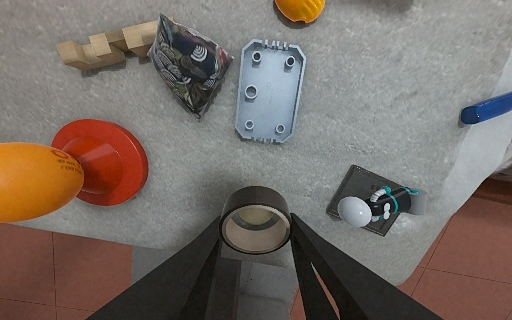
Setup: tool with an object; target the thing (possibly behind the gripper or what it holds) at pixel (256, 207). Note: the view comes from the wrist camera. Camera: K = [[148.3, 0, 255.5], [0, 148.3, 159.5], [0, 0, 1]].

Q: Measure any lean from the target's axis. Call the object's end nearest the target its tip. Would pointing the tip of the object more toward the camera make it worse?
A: Yes
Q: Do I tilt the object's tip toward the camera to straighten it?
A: No.
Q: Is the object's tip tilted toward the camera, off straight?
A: Yes.
